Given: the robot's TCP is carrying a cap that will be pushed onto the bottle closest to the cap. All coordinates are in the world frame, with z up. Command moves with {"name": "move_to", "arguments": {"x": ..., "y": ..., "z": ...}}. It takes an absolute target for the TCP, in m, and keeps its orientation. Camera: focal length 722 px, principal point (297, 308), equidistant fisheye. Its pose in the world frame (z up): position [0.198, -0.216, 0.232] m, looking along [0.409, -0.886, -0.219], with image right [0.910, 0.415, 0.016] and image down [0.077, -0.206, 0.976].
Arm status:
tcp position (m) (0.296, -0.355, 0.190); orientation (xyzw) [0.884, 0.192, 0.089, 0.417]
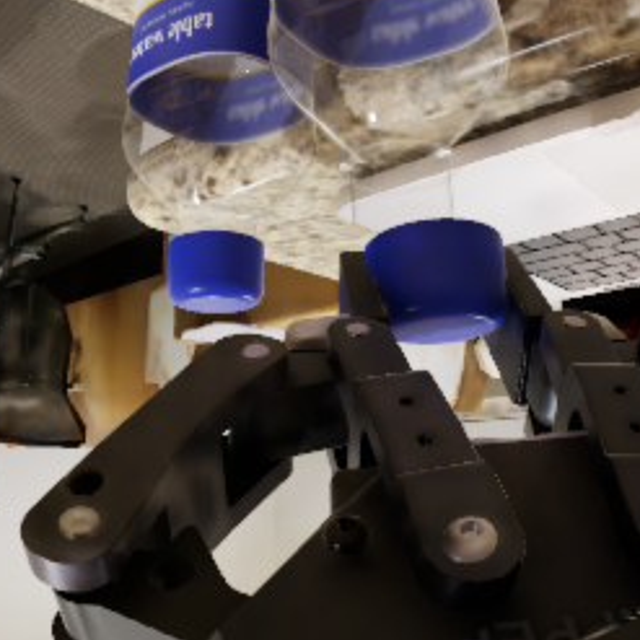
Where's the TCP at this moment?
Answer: (0.296, -0.355, 0.190)
